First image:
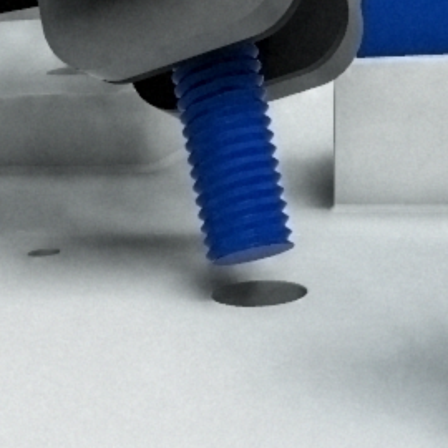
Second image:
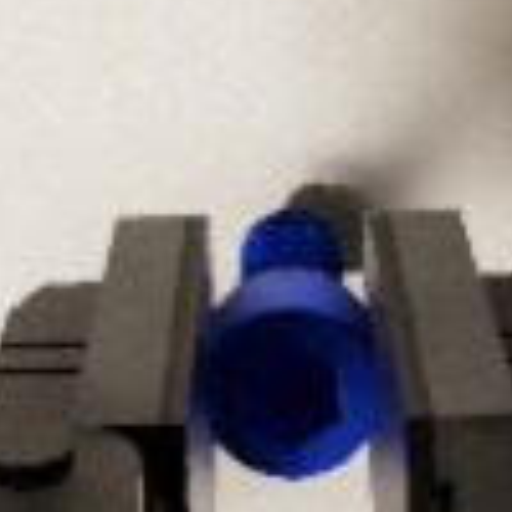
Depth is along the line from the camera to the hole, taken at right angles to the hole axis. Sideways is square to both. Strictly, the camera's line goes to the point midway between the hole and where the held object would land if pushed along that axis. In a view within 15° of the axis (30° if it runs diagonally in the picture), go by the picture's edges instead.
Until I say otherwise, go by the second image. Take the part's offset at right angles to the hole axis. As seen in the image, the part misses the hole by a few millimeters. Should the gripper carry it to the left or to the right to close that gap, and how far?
To the right, 2 mm

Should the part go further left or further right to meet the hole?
right

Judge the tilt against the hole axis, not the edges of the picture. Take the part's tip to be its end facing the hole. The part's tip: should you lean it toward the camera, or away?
toward

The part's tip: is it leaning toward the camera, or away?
away

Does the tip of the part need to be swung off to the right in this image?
Yes.

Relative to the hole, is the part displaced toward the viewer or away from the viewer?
Away from the viewer
